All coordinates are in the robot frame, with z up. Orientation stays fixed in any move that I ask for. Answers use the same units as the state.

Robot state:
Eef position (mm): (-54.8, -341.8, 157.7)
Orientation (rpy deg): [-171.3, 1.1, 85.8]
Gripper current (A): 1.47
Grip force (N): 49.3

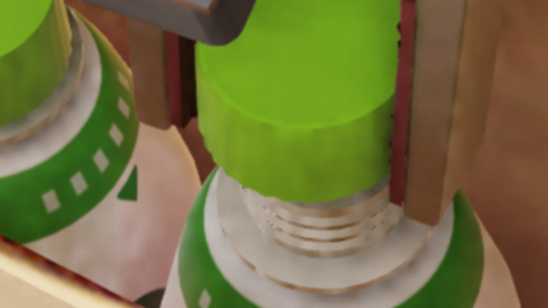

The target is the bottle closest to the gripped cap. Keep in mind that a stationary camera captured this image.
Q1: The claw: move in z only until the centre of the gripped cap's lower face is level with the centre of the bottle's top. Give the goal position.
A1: (-54.8, -341.8, 142.5)
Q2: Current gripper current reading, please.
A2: 1.47 A
